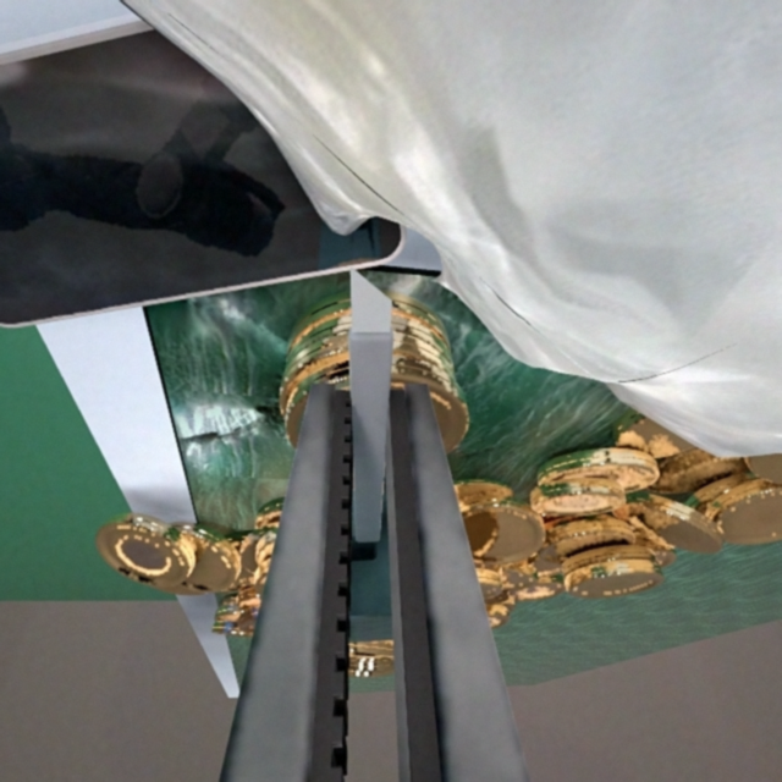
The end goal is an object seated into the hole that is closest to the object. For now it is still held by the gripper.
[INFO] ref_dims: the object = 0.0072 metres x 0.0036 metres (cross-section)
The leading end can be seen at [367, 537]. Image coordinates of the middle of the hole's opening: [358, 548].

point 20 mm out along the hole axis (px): [358, 522]
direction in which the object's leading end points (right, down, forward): [-0.05, 0.64, 0.77]
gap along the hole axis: 4 mm
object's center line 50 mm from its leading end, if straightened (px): [370, 450]
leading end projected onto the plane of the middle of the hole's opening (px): [367, 541]
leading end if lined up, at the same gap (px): [358, 544]

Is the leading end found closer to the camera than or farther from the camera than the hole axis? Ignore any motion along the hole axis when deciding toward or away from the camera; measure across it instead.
farther

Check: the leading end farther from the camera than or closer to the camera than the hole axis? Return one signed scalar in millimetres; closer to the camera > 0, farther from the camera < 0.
-2

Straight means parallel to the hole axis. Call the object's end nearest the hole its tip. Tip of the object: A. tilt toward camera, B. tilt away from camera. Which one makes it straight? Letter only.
B

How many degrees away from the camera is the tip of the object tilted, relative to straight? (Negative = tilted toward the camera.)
-2°

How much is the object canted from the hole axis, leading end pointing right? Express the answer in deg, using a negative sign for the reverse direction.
0
